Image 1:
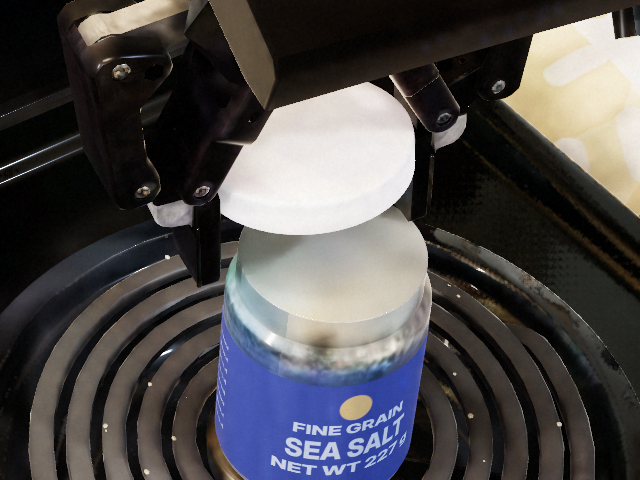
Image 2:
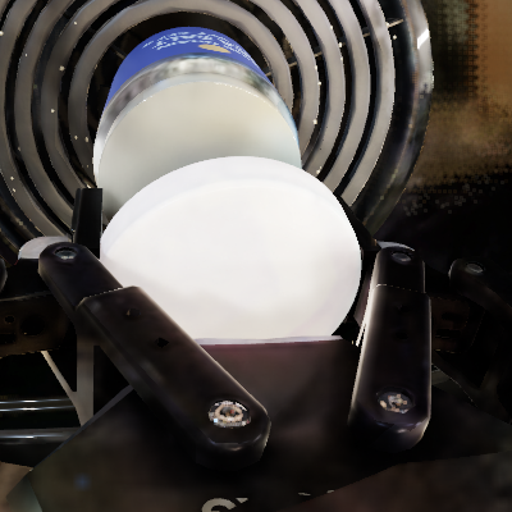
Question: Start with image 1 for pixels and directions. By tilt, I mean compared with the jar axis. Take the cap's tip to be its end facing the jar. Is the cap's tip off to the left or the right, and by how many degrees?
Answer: The right, 7°
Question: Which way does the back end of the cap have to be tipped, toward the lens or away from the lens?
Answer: Toward the lens
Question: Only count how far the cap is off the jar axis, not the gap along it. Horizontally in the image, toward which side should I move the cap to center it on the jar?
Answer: The right.
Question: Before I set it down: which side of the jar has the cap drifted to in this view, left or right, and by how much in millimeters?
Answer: Left, 11 millimeters
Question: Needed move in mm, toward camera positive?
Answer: 9 mm
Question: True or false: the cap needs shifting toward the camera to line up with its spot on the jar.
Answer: True
